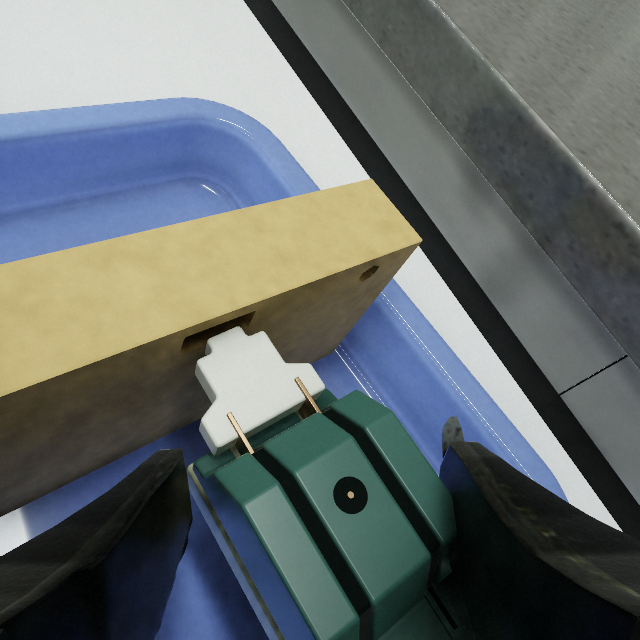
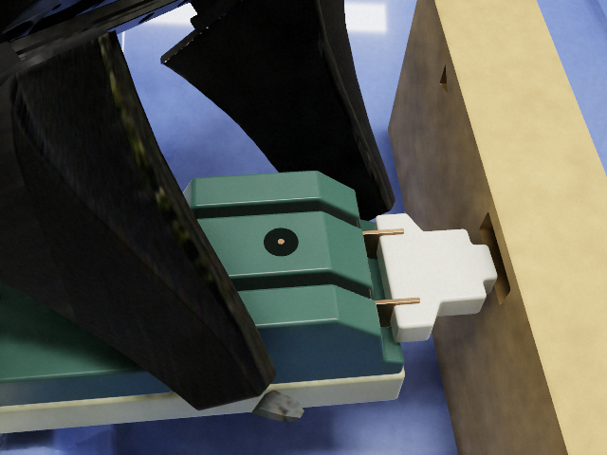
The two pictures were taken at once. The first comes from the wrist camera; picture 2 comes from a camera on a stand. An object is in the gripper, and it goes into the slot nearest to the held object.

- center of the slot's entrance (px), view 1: (218,332)
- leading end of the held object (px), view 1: (221,338)
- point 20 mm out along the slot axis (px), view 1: (258,396)
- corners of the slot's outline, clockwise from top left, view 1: (184,337), (256,310), (247,328), (178,355)
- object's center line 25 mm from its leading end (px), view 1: (270,418)
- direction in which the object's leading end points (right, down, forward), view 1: [-0.55, -0.79, 0.29]
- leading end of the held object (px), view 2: (489,269)
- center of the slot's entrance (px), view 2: (494,258)
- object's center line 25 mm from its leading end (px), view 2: (388,276)
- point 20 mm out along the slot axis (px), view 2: (412,265)
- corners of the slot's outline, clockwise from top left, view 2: (488,210), (511,289), (499,306), (478,229)
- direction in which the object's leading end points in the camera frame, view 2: [0.99, -0.06, 0.08]
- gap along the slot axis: 0.6 mm
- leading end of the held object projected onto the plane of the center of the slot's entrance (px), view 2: (492,268)
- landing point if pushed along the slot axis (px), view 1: (220,336)
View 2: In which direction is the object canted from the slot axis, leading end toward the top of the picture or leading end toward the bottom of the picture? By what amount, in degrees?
1 degree down
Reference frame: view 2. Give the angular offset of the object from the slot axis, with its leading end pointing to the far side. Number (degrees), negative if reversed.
0
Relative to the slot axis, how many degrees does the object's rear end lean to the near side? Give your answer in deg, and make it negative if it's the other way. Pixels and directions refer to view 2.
0
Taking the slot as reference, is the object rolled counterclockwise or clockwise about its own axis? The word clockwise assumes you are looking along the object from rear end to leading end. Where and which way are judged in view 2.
counterclockwise
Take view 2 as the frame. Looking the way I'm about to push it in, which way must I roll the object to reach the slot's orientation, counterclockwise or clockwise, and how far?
Clockwise, 7°.
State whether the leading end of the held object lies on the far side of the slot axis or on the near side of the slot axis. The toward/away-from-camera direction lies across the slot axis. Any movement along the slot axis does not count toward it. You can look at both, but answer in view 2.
far side
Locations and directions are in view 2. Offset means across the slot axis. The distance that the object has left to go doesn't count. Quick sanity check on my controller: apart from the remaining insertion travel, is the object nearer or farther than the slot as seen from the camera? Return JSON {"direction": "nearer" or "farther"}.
{"direction": "farther"}
